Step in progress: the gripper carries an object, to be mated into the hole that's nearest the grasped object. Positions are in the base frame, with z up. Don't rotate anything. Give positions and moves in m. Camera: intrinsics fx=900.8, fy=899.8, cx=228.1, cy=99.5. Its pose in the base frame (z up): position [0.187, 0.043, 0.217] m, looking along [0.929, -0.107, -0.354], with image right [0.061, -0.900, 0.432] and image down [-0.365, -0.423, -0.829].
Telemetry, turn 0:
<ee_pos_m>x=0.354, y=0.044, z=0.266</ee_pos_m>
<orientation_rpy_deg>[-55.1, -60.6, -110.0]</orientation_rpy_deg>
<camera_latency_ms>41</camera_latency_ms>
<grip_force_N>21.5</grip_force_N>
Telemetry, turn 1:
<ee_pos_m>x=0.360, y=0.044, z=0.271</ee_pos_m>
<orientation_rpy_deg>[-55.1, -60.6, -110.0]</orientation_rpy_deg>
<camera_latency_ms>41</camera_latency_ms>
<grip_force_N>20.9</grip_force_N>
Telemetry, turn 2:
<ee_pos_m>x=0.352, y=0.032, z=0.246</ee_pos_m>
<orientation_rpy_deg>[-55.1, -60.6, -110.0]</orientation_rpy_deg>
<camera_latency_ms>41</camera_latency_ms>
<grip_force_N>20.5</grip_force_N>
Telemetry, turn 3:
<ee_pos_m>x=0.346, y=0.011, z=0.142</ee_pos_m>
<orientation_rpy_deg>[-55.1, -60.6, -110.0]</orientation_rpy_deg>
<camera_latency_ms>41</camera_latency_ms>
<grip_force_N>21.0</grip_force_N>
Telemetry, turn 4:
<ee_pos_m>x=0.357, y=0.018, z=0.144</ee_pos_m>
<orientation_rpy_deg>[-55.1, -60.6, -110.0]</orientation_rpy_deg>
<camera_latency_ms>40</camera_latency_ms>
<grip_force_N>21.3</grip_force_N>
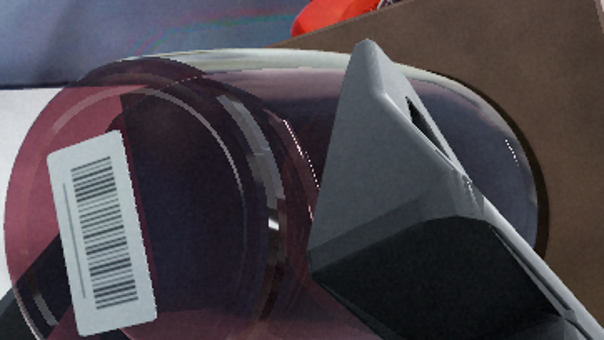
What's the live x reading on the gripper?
0.357 m
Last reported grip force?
21.3 N
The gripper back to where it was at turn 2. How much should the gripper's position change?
x=-0.005, y=0.014, z=0.102
